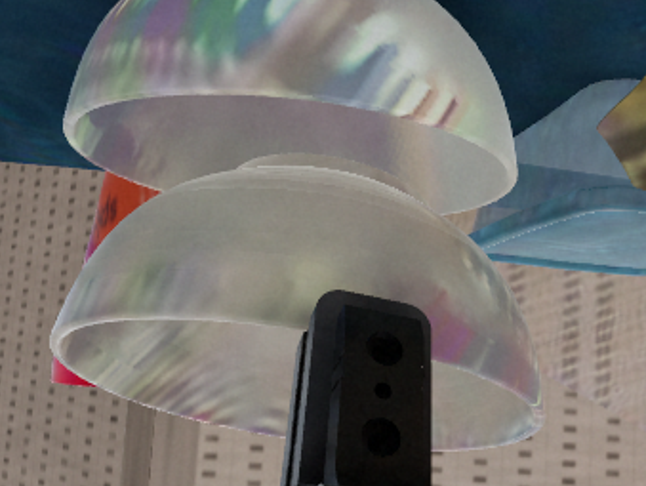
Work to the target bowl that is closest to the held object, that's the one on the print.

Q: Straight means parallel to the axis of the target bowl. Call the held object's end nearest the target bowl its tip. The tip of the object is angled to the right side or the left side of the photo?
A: It is angled to the right side.
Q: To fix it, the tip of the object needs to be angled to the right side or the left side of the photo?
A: It needs to be angled to the left side.
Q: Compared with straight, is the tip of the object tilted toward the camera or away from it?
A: The tip is tilted 15° away from the camera.
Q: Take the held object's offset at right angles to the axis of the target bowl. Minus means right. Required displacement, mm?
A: 11 mm
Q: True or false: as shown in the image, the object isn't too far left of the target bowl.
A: True
